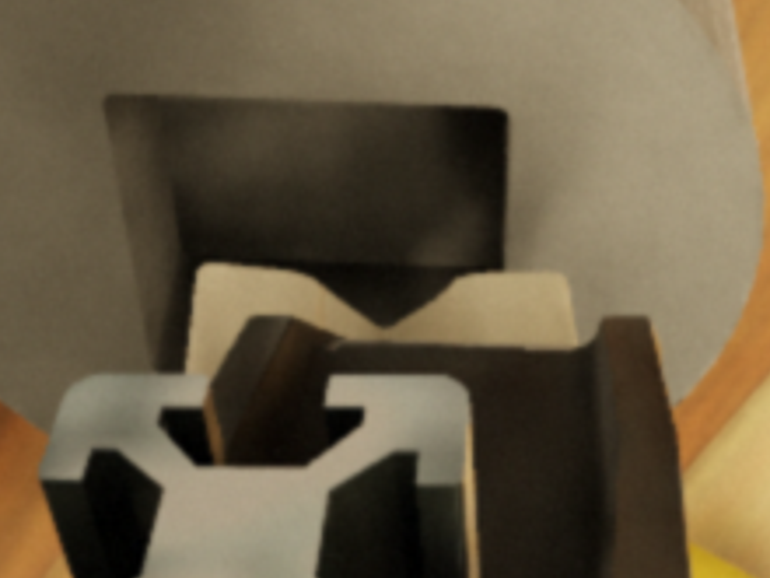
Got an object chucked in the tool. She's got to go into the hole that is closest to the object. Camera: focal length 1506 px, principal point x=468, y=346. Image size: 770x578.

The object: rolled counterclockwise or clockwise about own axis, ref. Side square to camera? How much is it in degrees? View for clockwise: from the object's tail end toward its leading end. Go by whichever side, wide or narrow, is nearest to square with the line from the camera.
4° clockwise
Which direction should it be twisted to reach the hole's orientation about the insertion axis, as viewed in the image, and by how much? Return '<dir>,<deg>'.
counterclockwise,3
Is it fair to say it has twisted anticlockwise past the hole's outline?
No
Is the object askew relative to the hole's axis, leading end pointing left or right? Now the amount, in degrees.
5° left
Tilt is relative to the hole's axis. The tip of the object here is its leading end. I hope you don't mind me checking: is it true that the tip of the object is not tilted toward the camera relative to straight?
Yes
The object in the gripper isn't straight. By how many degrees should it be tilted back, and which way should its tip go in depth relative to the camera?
4°, tip toward the camera
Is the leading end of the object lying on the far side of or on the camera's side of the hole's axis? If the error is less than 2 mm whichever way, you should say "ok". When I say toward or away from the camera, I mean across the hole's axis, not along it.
Far side
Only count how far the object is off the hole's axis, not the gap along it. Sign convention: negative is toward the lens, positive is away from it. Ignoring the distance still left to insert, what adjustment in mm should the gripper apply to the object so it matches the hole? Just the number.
-2.6
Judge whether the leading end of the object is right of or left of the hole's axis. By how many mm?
5.7 mm right
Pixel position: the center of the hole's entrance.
x=318, y=253
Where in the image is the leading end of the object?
x=379, y=398
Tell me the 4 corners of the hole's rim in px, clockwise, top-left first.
x=101, y=92, x=516, y=107, x=499, y=388, x=151, y=376
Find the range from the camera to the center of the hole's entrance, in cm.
11.4 cm
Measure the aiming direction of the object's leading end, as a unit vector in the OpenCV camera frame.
[-0.06, -0.67, 0.74]
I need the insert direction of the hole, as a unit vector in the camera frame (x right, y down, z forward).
[0.02, -0.71, 0.70]
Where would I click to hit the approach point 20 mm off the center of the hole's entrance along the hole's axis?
x=289, y=456
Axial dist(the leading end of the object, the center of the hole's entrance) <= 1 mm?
No
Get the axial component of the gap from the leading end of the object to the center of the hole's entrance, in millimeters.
11.5
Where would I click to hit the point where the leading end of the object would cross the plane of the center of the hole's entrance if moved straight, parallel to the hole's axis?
x=389, y=288
